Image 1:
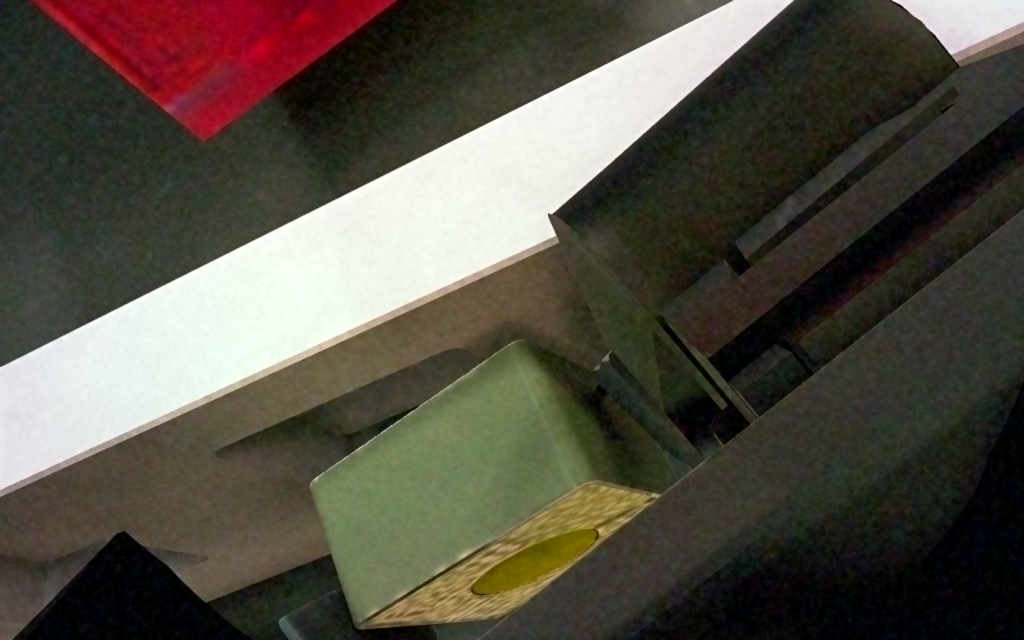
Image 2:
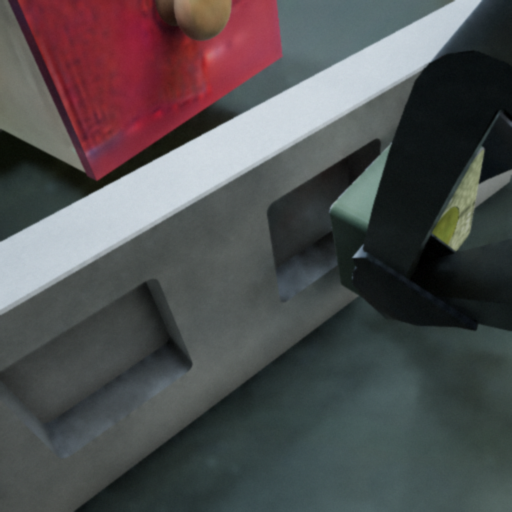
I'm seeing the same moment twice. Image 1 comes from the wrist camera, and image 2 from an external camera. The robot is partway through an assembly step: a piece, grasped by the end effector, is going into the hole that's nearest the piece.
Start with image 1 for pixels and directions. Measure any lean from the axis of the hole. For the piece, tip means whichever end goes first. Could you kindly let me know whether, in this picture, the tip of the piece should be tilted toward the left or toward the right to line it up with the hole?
The tip should be tilted toward the right.
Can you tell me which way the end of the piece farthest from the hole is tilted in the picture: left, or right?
Right
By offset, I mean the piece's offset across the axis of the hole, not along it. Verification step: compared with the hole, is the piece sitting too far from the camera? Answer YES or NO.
NO
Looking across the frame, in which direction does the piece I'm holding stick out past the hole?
To the right.
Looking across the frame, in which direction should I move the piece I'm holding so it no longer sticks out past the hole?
To the left.
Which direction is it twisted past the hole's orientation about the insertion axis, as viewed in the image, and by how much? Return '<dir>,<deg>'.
counterclockwise,8
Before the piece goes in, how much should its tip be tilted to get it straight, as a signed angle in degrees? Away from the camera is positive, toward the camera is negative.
-2°
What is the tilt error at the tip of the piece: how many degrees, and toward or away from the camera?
2° away from the camera
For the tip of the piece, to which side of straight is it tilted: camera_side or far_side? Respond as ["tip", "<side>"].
["tip", "far_side"]
